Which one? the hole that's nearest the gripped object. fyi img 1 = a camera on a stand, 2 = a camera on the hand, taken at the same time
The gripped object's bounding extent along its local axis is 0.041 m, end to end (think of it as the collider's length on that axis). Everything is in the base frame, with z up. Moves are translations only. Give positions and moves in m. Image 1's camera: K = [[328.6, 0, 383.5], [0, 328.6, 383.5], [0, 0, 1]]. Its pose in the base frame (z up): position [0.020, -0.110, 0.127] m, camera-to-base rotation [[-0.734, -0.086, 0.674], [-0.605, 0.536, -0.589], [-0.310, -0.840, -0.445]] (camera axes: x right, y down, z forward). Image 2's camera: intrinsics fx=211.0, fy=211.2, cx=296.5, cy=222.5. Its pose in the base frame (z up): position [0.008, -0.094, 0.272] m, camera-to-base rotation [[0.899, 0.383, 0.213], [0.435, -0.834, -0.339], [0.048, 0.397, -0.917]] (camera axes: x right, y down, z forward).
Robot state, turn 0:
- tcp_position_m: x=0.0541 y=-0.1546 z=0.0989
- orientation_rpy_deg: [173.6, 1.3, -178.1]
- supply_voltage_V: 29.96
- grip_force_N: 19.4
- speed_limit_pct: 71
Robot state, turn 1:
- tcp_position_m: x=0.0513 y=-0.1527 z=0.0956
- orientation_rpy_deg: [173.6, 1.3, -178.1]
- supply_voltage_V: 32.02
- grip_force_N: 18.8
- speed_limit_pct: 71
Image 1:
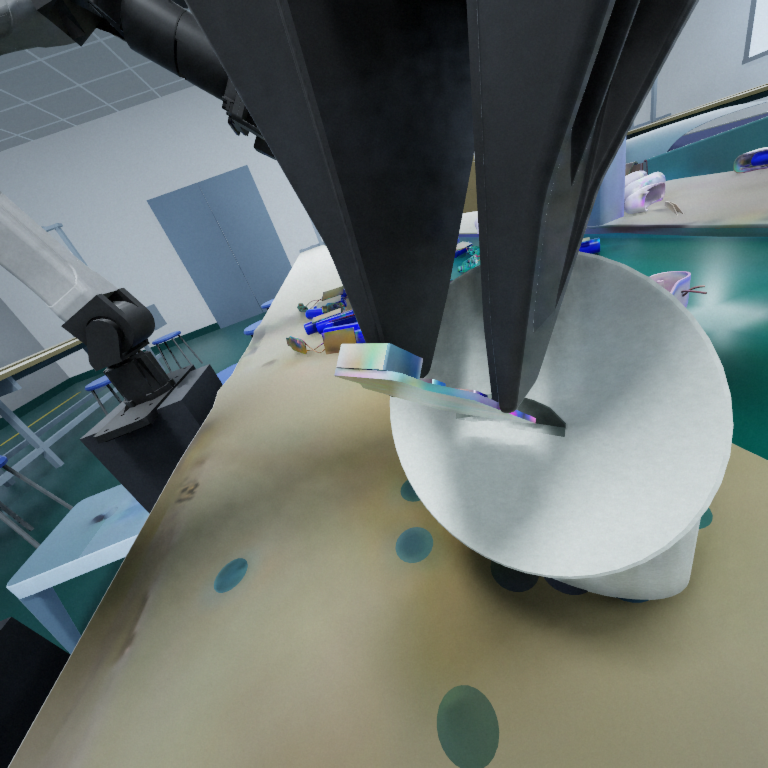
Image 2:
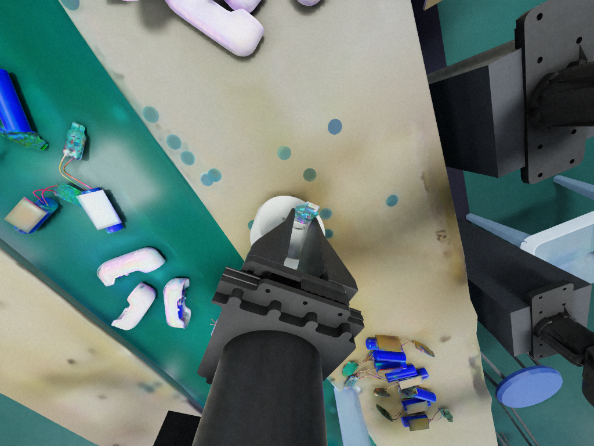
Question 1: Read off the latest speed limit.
71%
